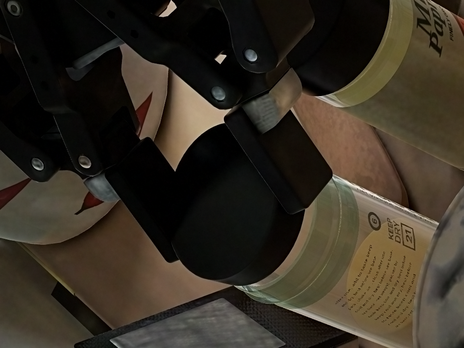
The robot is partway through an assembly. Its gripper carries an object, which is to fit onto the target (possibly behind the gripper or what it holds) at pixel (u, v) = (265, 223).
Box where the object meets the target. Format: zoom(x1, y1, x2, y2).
zoom(110, 60, 380, 330)
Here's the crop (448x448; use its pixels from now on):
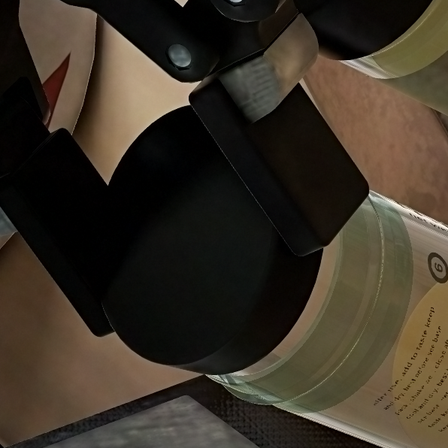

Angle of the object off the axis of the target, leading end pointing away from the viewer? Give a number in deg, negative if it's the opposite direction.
5.0

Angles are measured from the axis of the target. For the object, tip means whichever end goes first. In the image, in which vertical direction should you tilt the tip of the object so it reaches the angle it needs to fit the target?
Down

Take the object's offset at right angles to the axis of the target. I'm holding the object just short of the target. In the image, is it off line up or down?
up

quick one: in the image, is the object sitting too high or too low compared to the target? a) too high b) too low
a

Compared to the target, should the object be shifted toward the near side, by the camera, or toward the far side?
Toward the near side, 2 mm.

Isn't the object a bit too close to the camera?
No

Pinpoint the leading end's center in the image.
(228, 243)

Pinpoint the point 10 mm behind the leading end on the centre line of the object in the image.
(191, 235)

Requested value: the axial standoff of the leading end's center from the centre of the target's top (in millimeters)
8 mm

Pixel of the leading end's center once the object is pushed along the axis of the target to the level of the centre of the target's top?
(257, 255)

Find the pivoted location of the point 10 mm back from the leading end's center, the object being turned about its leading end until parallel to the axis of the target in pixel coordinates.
(191, 227)
